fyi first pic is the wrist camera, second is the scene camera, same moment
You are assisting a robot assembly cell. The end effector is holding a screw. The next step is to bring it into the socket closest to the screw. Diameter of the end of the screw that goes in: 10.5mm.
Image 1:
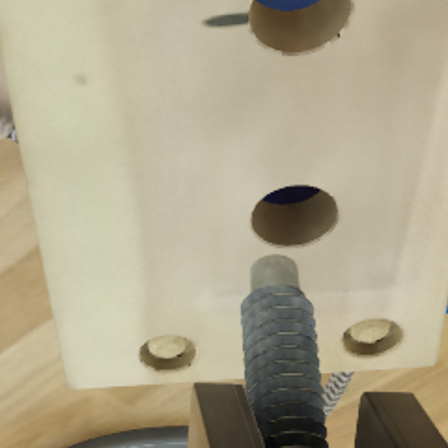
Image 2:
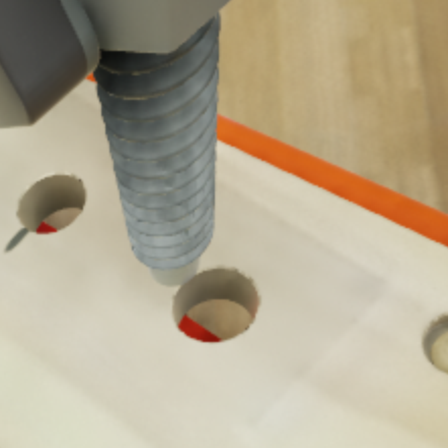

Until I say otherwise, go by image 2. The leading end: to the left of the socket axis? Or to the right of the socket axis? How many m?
Left, 0.0057 m
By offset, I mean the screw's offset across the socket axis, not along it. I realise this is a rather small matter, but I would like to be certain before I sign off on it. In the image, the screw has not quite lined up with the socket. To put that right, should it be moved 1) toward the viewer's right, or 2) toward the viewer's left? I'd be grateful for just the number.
1
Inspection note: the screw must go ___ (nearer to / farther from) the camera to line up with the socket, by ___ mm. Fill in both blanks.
Farther from, 1.1 mm
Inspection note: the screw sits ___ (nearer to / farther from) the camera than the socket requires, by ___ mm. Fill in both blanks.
Nearer to, 1.1 mm
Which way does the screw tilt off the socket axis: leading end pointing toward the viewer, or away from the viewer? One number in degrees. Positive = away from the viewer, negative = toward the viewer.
3.2
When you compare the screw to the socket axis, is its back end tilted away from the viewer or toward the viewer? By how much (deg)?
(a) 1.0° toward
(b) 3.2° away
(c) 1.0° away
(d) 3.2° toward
d
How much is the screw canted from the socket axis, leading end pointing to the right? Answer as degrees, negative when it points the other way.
-1.4
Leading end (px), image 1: x=273, y=268
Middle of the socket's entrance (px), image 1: x=294, y=217
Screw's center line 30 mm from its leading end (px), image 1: x=287, y=431
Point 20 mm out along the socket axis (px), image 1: x=307, y=309
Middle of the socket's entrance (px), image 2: x=214, y=303
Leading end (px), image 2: x=173, y=265
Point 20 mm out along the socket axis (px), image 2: x=213, y=224
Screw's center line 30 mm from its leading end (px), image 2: x=157, y=89
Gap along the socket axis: 0.0139 m
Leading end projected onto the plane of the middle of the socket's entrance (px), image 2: x=180, y=314
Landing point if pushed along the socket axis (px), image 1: x=265, y=205
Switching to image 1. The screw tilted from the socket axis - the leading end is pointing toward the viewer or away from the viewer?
Toward
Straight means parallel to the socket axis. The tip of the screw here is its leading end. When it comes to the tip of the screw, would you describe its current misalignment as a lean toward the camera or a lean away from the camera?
Toward
